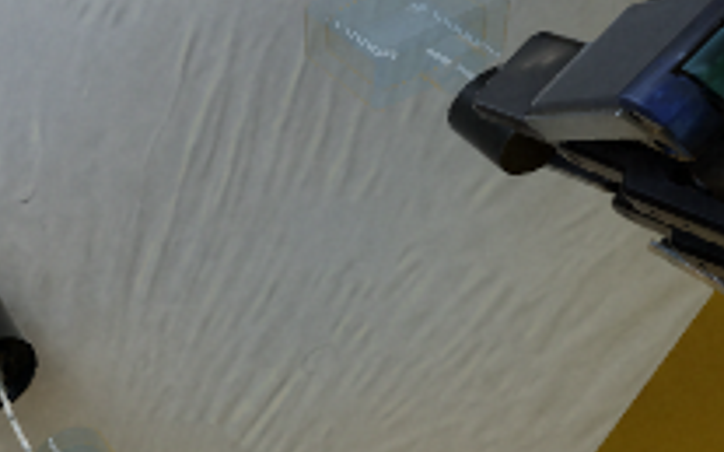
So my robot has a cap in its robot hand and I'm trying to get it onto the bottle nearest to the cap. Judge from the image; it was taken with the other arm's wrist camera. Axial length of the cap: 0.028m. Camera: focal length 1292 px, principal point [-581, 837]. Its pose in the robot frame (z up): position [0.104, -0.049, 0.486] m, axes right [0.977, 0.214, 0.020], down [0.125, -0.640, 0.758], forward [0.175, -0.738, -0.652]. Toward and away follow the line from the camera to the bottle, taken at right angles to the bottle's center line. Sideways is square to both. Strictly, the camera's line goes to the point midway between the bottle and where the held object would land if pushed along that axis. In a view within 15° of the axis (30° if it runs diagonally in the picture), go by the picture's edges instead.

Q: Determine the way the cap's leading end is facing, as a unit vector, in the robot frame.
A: [-0.02, 0.03, -1.00]
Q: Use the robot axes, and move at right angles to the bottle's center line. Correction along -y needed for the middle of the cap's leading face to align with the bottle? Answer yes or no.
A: No
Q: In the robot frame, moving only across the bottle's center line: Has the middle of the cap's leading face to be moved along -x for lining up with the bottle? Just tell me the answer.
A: No
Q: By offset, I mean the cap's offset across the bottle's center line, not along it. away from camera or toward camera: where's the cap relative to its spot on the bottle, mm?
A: toward camera, 3.0 mm
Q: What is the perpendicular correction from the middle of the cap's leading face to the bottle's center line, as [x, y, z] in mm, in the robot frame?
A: [3.4, 1.6, 0.0]
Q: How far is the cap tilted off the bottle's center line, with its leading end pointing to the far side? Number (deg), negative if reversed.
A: -2
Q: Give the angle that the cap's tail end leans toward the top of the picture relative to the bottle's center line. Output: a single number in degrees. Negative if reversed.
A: -1
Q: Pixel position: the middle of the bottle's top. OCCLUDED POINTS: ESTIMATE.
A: [463, 72]
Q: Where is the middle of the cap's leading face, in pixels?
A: [485, 100]
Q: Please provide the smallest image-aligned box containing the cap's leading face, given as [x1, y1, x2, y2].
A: [447, 64, 524, 134]
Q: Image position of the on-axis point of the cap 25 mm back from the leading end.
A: [535, 137]
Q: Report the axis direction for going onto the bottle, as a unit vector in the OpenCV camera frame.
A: [-0.02, -0.76, 0.65]
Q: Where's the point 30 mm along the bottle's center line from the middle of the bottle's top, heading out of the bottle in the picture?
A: [520, 111]
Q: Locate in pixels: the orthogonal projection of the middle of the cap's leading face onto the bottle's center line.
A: [500, 96]
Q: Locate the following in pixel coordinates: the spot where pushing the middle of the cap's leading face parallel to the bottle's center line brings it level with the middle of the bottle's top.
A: [450, 75]
